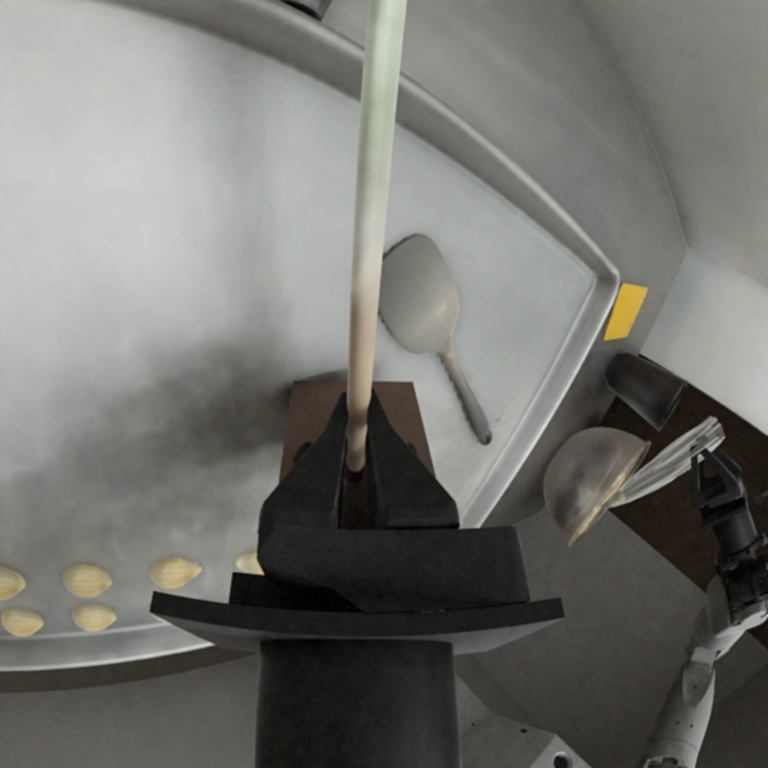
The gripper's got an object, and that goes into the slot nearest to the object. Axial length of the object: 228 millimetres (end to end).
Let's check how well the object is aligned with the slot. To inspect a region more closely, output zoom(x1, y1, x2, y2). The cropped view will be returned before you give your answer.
zoom(250, 320, 500, 570)
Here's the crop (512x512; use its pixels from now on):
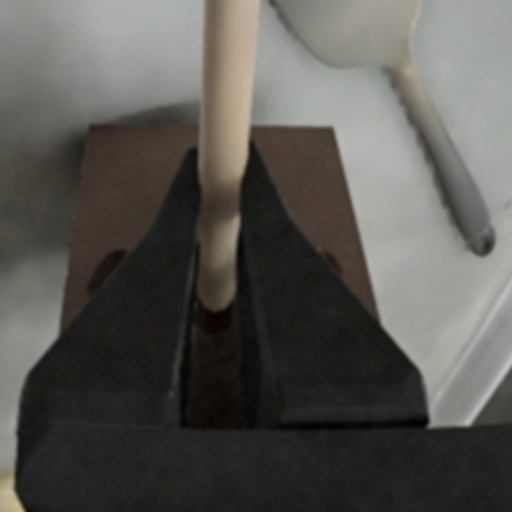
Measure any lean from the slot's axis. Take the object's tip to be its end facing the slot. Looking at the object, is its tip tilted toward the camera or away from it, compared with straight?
away
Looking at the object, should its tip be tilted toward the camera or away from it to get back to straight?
toward
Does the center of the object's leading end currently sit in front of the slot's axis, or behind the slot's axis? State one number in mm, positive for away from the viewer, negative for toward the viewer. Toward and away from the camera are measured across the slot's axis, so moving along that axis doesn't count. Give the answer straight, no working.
0.2
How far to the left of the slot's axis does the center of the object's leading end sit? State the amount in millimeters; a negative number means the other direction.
0.2
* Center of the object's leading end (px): (216, 285)
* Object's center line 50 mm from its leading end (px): (224, 124)
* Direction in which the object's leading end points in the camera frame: [-0.08, 0.73, 0.68]
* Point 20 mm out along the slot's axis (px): (219, 225)
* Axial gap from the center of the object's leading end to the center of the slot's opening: 1.3 mm
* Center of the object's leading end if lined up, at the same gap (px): (217, 286)
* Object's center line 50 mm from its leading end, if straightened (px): (224, 102)
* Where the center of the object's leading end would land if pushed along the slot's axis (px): (216, 289)
